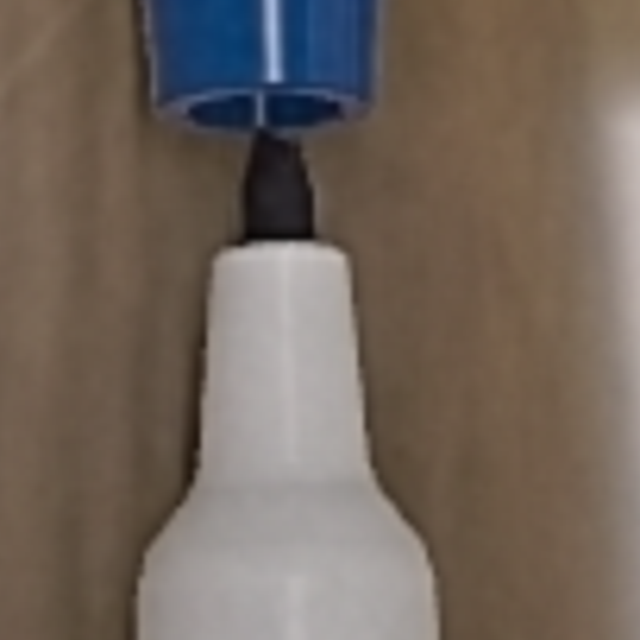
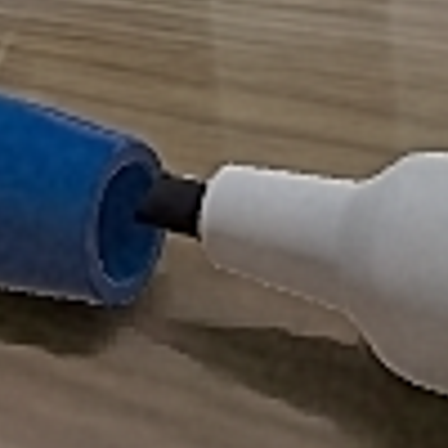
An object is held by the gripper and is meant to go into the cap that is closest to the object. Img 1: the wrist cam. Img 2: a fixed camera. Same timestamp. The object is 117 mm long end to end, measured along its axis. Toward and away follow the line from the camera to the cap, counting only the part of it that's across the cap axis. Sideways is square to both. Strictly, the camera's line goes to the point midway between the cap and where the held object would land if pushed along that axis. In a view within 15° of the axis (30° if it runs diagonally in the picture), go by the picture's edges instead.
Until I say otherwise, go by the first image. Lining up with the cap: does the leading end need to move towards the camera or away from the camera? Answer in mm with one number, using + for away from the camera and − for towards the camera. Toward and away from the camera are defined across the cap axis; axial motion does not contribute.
+2

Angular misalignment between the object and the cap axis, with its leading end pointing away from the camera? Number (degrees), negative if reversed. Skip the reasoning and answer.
0
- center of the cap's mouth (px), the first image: (264, 112)
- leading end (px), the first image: (269, 118)
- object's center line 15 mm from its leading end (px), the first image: (273, 363)
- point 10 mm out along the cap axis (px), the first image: (267, 270)
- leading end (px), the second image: (135, 204)
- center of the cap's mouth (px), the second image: (129, 222)
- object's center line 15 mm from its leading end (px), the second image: (286, 241)
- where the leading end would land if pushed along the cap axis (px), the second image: (128, 202)
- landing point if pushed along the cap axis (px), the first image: (268, 106)
